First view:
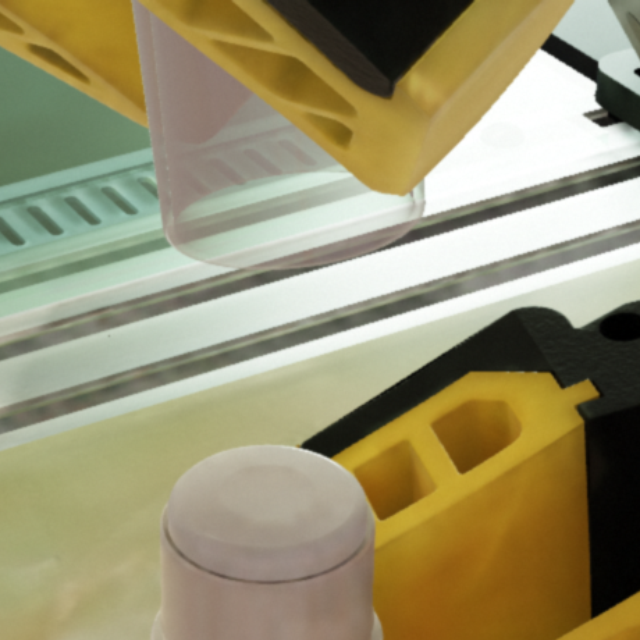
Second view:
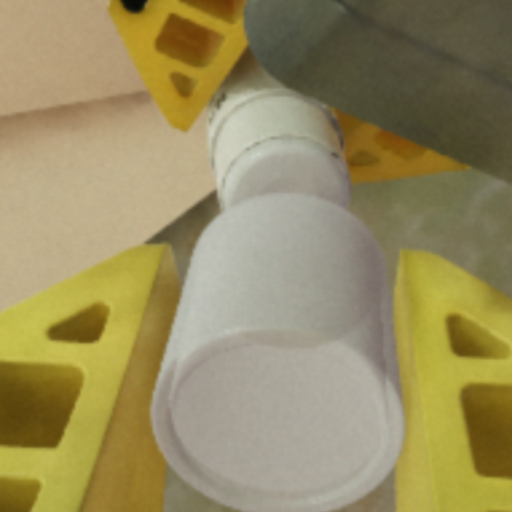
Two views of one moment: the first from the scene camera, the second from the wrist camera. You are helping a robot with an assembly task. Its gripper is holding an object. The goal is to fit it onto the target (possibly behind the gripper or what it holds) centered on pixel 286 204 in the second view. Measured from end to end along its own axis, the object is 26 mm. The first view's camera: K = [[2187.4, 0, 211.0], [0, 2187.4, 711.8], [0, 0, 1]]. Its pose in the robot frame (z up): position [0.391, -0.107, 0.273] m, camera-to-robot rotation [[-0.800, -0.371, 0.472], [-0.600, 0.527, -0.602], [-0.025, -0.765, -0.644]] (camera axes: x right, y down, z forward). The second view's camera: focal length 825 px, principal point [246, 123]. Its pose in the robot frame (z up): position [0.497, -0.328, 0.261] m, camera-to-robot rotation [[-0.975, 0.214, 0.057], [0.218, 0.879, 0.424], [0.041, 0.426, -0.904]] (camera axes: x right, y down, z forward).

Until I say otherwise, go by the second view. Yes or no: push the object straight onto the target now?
No. Swing the object's tail end 7.5 degrees right, pivoting on its leading end. Shift the object 0.0013 m right and 0.0062 m away from the camera. Then push it straight on.

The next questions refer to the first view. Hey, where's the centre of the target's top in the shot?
[266, 491]

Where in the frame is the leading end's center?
[293, 218]

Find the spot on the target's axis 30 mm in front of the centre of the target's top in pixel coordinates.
[263, 226]

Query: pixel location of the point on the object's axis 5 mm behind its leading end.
[289, 168]

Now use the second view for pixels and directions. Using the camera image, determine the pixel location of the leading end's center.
[288, 276]

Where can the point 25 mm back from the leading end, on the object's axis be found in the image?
[276, 420]

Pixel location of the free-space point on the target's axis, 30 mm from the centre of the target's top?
[306, 323]

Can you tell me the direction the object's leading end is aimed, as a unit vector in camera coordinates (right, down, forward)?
[0.09, -0.42, 0.90]

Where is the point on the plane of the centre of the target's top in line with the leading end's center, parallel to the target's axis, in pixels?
[273, 173]

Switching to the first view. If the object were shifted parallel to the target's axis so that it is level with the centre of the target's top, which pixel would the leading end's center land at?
[294, 460]
